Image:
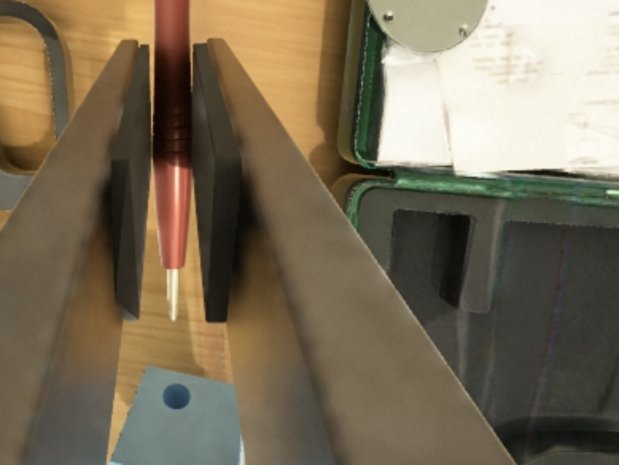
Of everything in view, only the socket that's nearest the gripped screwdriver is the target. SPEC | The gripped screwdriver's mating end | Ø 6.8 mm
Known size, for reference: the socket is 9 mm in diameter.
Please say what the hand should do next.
Shift the gripped screwdriver 3.1 mm away from the viewer. Then slide it straight in.

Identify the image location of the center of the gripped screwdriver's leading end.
(173, 322)

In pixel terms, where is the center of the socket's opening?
(176, 396)

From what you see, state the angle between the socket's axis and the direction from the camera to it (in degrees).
40

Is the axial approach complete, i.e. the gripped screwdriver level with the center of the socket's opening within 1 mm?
No

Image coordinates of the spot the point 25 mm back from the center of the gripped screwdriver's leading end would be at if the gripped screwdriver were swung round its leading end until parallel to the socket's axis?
(171, 245)

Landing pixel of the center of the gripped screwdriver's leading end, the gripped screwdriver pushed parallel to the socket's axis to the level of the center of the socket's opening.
(176, 405)
